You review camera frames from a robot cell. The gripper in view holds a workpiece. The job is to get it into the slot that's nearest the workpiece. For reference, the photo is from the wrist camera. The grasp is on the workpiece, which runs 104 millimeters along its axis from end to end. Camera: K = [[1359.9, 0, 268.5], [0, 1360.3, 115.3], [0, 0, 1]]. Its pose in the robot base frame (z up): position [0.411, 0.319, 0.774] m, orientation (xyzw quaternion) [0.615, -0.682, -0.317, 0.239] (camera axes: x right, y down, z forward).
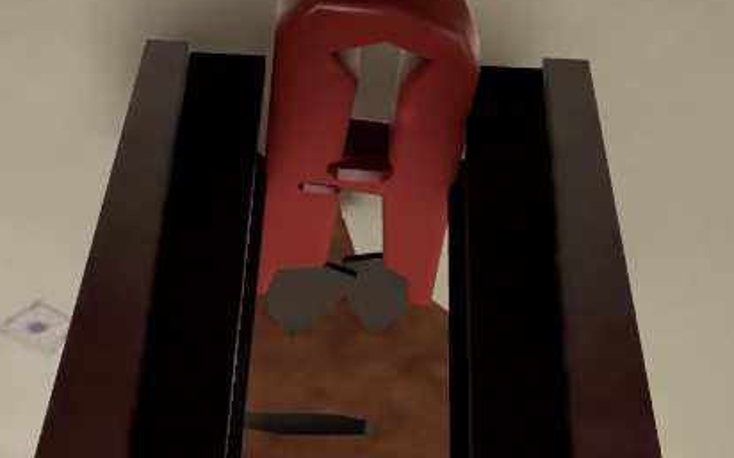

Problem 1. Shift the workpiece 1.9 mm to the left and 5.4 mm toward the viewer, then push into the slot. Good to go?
Not yet. Swing the workpiece's rear end 19 degrees away from the viewer, pivoting on its leading end. Then make that move, and push it straight in.

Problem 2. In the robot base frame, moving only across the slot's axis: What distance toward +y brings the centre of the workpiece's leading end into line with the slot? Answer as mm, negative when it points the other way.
2.4

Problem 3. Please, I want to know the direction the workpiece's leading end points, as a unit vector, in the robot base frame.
[-0.94, 0.15, -0.32]

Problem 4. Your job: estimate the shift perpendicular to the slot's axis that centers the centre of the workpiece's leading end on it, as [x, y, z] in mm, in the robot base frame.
[0.5, 2.4, 5.2]
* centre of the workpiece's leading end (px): [331, 335]
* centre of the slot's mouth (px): [304, 424]
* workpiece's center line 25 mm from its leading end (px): [340, 285]
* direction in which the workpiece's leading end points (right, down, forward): [-0.01, 0.42, 0.91]

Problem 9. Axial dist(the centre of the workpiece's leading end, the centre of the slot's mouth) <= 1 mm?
no
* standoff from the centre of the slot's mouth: 17.6 mm
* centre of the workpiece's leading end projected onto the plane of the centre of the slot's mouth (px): [320, 397]
